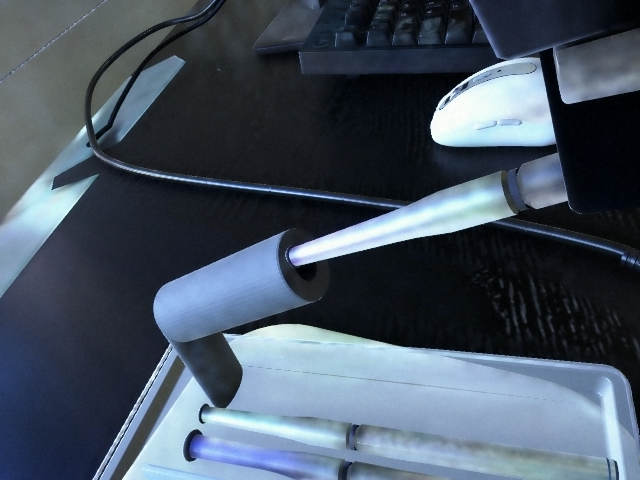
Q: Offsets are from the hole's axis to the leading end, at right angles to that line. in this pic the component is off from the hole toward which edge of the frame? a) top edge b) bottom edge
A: a
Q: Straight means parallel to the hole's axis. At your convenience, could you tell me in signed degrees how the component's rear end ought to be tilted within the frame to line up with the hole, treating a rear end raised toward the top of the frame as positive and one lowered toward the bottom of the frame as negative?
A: +4°
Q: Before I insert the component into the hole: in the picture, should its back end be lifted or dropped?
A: Lifted
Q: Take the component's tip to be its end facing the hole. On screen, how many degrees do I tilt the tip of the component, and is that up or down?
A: 4°, down
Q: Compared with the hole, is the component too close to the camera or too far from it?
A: Too close
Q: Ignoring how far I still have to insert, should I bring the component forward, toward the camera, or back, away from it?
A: I should bring it back.
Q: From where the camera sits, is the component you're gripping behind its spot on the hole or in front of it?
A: In front
